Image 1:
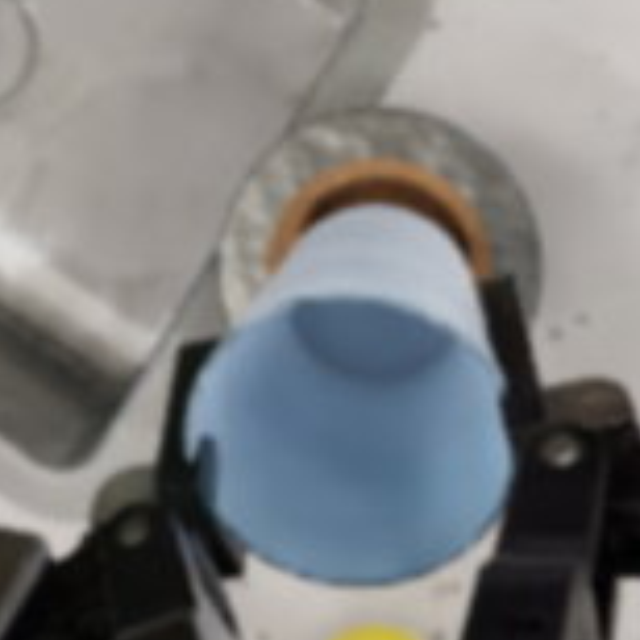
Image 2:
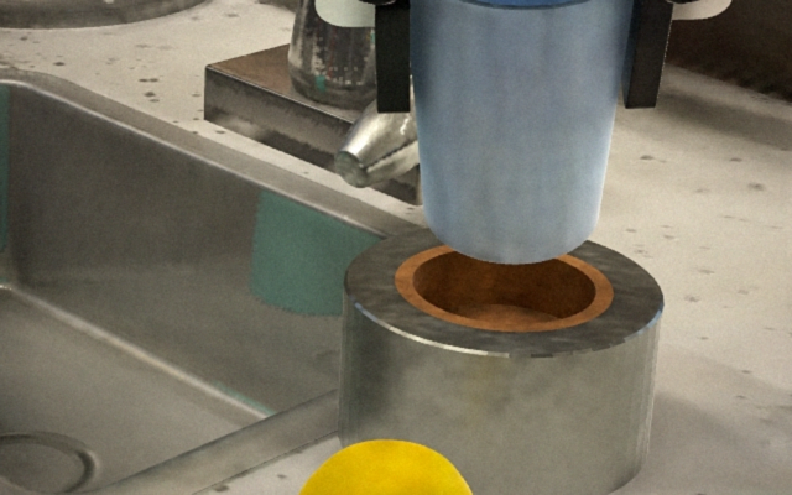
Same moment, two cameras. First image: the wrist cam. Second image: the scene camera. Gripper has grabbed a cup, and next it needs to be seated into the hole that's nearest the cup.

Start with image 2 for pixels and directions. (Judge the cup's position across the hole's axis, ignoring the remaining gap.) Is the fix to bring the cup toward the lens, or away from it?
Away from the lens, 3.7 mm.
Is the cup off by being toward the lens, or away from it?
Toward the lens, 3.7 mm.
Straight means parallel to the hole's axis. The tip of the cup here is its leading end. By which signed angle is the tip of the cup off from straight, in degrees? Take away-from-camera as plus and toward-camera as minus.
+14°
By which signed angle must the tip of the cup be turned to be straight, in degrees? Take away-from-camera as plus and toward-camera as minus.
-14°
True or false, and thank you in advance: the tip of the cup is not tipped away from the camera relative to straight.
False
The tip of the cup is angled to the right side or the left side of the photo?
It is angled to the right side.
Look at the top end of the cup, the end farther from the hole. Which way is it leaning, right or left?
Left
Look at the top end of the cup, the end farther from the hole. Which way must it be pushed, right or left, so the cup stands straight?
Right
